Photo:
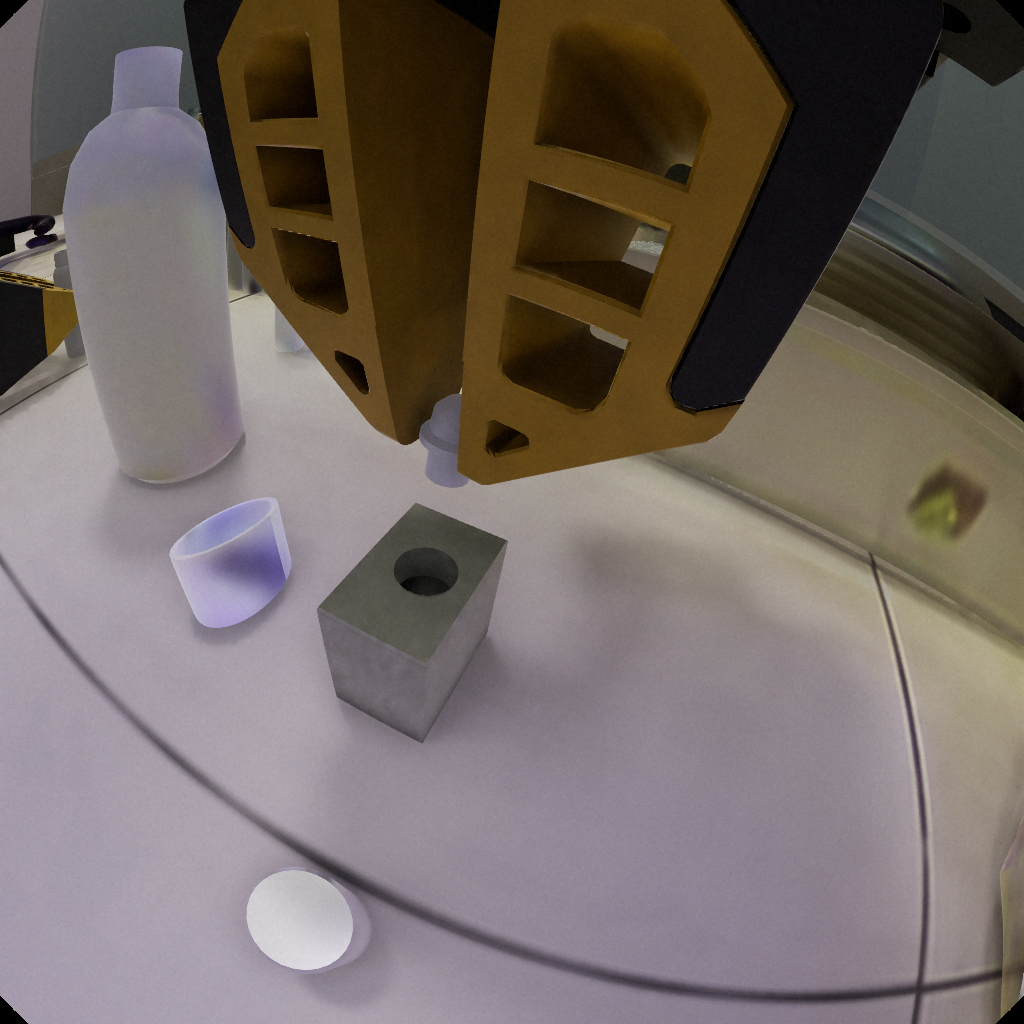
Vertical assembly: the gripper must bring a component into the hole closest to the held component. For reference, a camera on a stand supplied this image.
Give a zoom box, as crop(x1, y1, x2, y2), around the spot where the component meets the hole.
crop(260, 350, 560, 650)
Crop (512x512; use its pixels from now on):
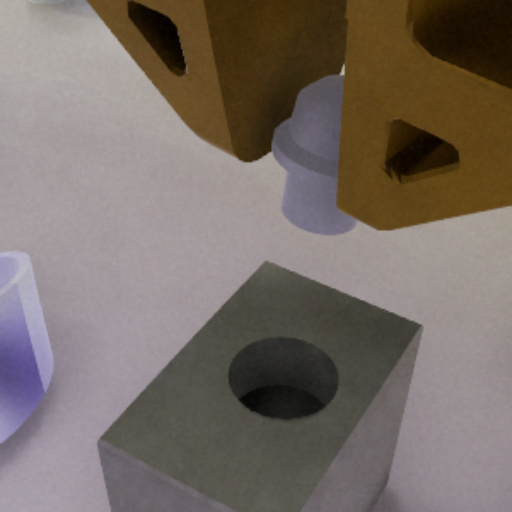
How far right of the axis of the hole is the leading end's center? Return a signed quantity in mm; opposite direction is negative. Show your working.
Leading end at (320, 210), hole at (283, 376)
Gap along the axis ≈ 20.1 mm
Pushed straight in, it lands at (304, 362)
Its miss has a component of 19.6 px right
Scale that way ≈ 9.39 px/mm
Offset = 19.6 / 9.39 = 2.1 mm
So: 2.1
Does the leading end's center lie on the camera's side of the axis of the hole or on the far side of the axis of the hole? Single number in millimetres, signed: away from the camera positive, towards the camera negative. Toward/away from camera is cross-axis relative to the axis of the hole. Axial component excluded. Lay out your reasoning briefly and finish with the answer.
Leading end at (320, 210), hole at (283, 376)
Gap along the axis ≈ 20.1 mm
Pushed straight in, it lands at (304, 362)
Its miss has a component of 15.6 px away from the camera
Scale that way ≈ 6.86 px/mm
Offset = 15.6 / 6.86 = 2.3 mm
So: 2.3
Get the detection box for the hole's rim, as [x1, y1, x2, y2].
[228, 337, 338, 418]
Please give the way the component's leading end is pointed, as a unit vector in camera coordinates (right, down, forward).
[-0.26, 0.76, 0.59]
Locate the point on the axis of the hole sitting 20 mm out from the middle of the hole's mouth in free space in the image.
(295, 223)
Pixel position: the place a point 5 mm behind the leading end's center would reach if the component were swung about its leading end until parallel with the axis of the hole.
(325, 164)
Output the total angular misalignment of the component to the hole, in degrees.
6
